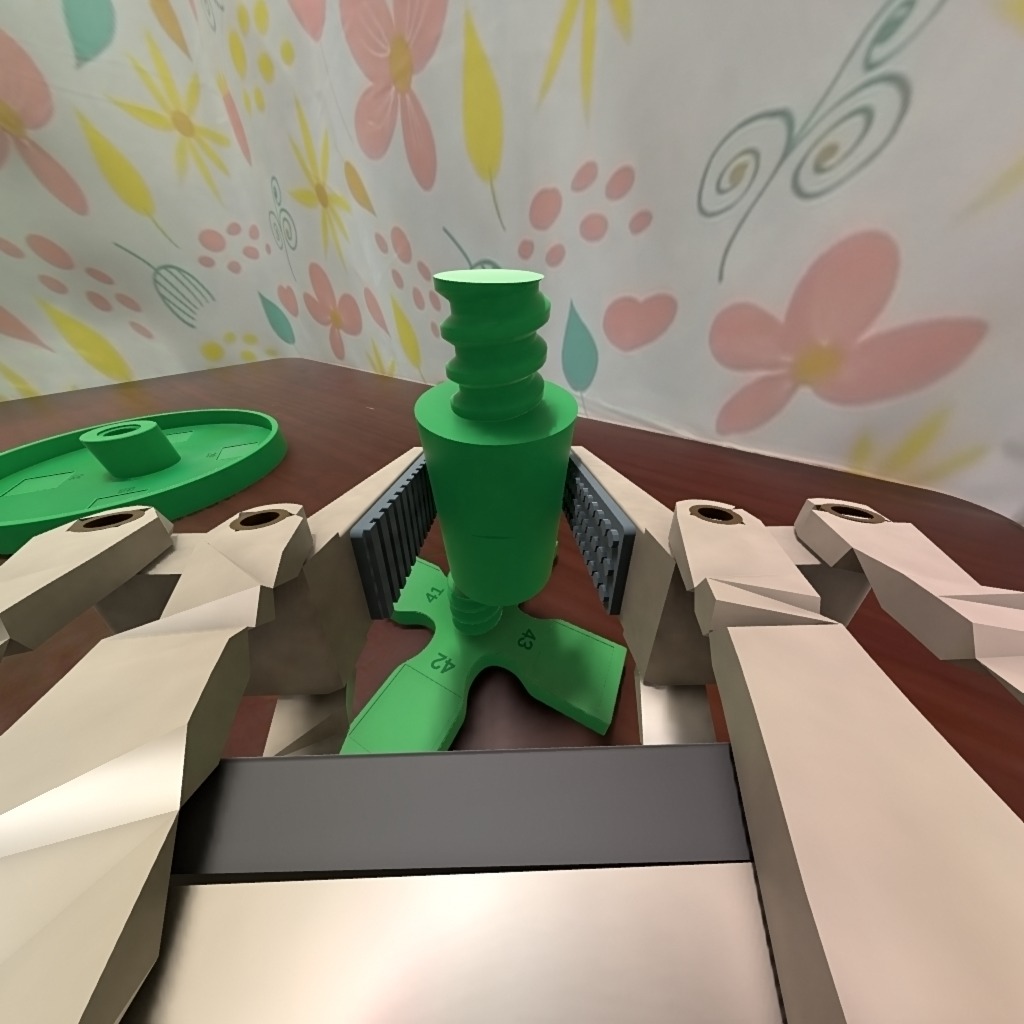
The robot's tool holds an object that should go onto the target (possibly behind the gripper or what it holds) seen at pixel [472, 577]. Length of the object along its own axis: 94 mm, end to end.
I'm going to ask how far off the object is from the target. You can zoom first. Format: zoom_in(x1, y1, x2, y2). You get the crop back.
zoom_in(380, 360, 660, 640)
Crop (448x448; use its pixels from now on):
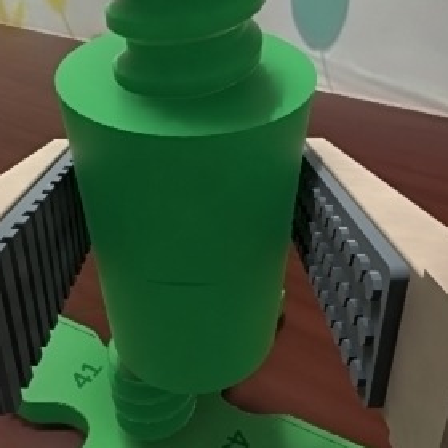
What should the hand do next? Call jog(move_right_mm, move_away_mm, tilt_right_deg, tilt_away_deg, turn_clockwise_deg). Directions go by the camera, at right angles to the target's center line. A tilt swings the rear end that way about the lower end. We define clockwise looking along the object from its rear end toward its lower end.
jog(-12.2, -2.0, 1, 6, 0)
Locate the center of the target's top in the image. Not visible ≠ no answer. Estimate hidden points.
[148, 347]
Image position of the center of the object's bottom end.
[194, 319]
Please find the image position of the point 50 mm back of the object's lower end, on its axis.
[189, 156]
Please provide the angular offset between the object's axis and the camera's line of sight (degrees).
37°
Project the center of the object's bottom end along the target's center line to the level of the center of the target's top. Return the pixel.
[194, 338]
